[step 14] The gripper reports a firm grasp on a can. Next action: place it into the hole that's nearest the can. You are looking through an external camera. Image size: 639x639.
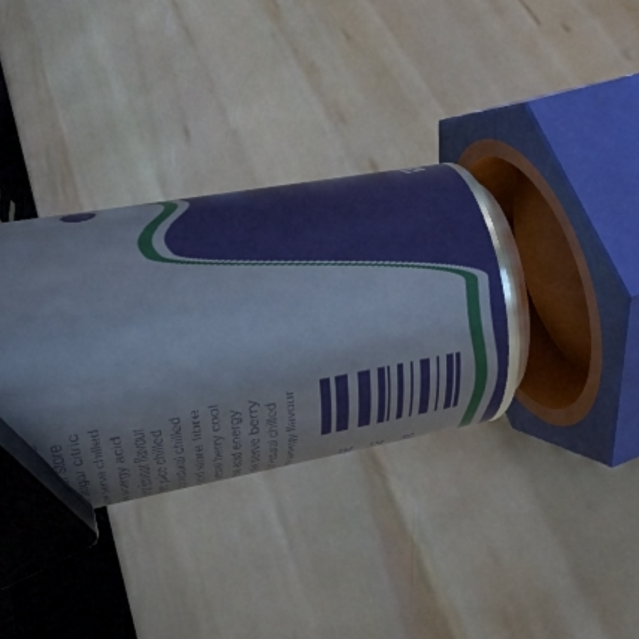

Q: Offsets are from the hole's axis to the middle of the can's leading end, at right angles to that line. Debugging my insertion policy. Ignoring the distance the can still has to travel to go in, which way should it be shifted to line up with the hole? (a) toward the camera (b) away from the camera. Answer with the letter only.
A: b
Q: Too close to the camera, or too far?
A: Too close.
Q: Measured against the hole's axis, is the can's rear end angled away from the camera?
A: Yes
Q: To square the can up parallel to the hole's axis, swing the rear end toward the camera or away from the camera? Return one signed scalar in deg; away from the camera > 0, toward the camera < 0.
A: -3
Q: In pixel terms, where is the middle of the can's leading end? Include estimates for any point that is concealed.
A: [486, 288]
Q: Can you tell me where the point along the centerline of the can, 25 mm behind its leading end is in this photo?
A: [369, 308]
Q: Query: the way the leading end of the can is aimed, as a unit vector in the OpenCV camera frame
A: [0.93, -0.16, 0.33]
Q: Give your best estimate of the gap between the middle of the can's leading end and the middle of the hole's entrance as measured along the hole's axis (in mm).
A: 8.5
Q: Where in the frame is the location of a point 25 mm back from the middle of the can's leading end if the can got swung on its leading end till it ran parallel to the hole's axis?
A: [375, 324]
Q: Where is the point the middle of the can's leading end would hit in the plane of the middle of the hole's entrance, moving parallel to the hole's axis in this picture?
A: [522, 276]
